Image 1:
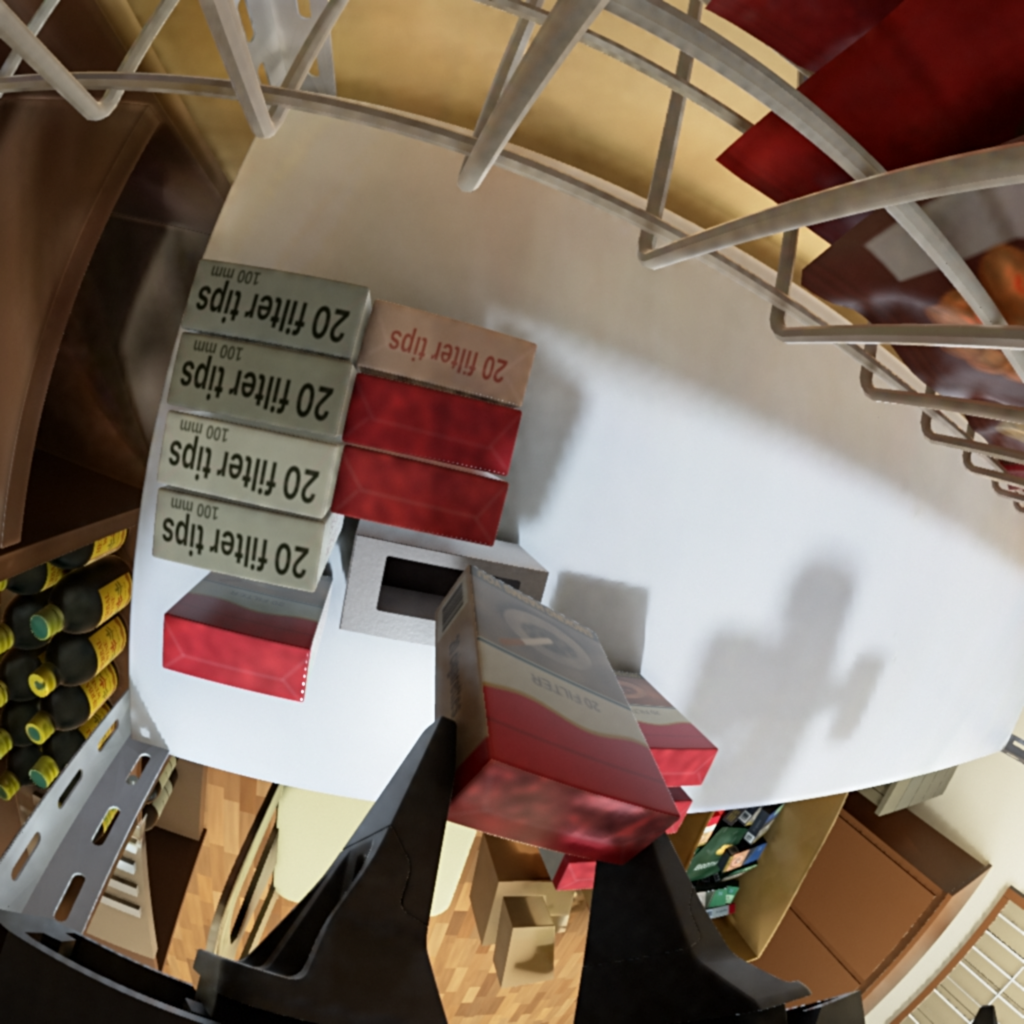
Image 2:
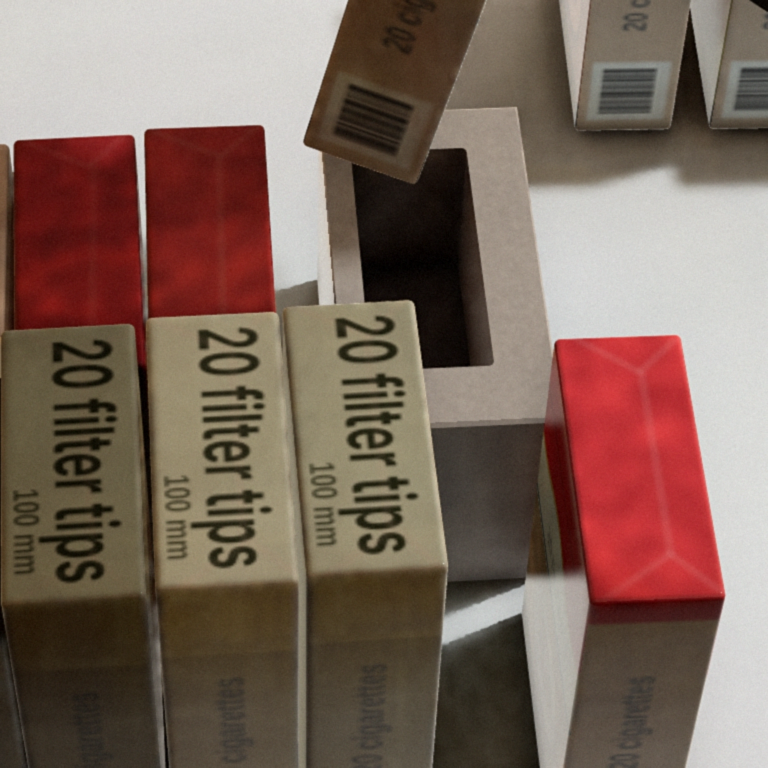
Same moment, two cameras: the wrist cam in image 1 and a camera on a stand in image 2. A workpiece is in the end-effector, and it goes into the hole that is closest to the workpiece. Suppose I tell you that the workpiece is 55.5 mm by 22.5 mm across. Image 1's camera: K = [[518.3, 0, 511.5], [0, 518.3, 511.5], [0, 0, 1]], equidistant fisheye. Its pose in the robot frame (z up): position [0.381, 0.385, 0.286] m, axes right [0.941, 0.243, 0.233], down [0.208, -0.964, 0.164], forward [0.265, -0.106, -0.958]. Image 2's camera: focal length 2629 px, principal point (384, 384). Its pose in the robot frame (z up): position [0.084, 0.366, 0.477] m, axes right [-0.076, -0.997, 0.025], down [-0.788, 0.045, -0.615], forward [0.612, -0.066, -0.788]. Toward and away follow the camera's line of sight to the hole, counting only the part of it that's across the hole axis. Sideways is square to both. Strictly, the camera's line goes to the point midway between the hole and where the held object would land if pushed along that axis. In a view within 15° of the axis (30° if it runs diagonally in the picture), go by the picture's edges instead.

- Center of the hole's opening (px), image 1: (449, 596)
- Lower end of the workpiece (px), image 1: (517, 623)
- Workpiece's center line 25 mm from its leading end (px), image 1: (527, 664)
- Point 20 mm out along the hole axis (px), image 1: (455, 613)
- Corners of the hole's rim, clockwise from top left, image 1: (386, 555), (521, 581), (507, 632), (375, 610)
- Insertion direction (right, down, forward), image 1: [-0.23, -0.16, 0.96]
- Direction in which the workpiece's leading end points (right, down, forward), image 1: [-0.12, -0.34, 0.93]
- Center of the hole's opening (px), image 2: (420, 255)
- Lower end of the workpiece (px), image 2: (393, 63)
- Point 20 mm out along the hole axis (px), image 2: (423, 186)
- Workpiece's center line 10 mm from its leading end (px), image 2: (406, 29)
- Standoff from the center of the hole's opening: 33 mm
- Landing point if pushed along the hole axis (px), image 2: (389, 180)
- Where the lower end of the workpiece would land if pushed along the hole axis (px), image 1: (498, 594)
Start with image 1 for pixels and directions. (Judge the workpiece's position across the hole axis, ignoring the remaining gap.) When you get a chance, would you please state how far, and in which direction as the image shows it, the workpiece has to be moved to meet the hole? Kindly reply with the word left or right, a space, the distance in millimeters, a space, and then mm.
left 18 mm
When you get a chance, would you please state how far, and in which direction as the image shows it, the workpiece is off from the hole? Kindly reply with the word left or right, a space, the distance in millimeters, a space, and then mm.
right 18 mm
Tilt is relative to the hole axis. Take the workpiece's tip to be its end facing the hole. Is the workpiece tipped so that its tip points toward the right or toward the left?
Its tip points toward the right.
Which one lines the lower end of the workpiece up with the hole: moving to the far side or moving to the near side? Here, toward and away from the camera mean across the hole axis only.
Near side
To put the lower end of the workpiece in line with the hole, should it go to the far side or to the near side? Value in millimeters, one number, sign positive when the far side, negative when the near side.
-9
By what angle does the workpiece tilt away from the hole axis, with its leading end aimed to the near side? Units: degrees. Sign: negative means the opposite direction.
7
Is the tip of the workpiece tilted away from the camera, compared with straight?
No
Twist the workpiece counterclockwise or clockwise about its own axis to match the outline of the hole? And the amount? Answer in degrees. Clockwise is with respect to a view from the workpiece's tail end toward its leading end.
18° counterclockwise
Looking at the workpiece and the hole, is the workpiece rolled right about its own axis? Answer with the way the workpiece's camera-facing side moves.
Yes
